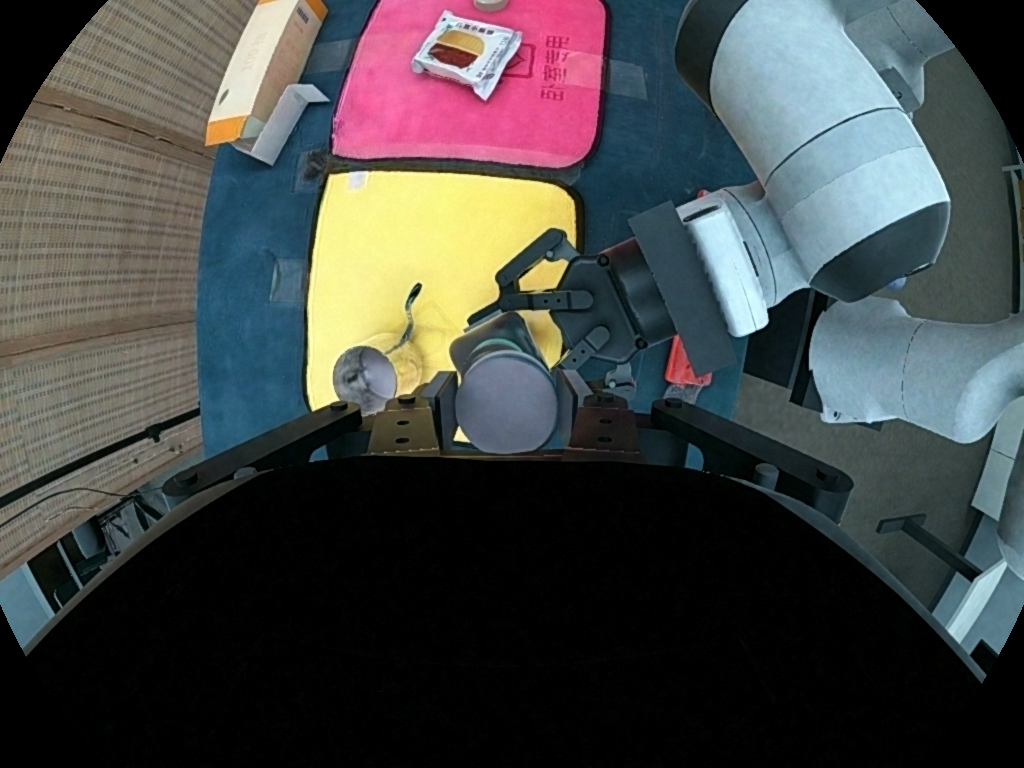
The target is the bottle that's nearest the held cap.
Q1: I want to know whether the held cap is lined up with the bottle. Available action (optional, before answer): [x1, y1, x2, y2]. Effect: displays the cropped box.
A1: [390, 290, 580, 480]
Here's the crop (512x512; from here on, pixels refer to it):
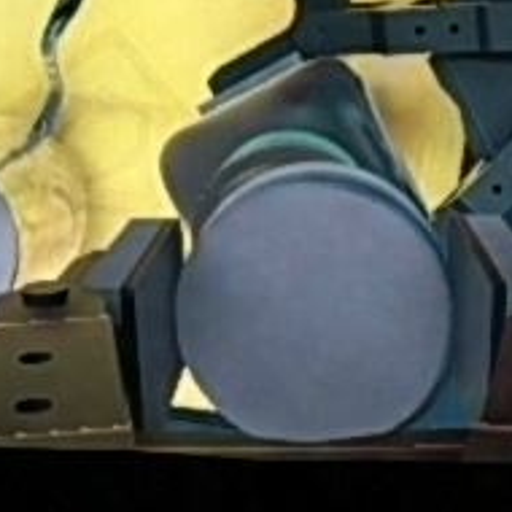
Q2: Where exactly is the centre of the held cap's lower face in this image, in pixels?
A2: (317, 288)
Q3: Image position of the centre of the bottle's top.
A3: (279, 261)
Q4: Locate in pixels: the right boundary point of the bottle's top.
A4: (367, 261)
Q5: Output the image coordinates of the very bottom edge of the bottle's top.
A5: (280, 345)
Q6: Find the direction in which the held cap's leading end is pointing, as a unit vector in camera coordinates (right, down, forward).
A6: [0.00, -0.18, 0.98]
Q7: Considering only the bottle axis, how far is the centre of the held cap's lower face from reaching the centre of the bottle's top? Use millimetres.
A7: Unclear when looking along the axis: roughly 22 to 42 mm. A side view would settle it.
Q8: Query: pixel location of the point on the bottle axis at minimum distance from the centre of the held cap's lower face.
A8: (269, 299)
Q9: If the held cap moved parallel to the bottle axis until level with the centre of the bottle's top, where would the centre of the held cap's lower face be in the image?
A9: (320, 251)
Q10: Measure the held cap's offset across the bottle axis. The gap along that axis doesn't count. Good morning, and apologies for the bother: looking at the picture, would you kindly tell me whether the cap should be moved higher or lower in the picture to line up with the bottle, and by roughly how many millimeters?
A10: Lower, by 2 mm
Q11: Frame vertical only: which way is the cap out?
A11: Toward the top
